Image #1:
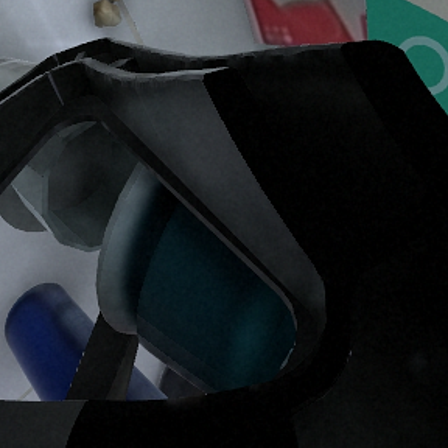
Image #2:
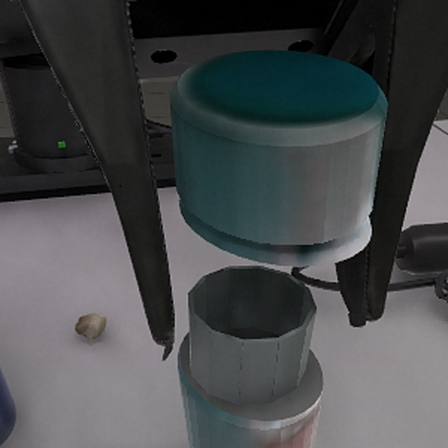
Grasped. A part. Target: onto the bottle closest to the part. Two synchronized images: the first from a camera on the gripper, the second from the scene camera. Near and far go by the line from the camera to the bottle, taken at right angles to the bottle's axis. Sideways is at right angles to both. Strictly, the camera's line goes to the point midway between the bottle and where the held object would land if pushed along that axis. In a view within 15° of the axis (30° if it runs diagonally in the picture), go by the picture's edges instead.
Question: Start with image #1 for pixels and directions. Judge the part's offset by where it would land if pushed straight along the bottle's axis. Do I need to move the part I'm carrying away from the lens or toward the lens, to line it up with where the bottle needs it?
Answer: I need to move it away from the lens.
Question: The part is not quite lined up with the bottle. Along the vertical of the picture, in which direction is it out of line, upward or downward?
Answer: Upward
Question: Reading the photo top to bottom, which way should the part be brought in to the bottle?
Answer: Toward the bottom
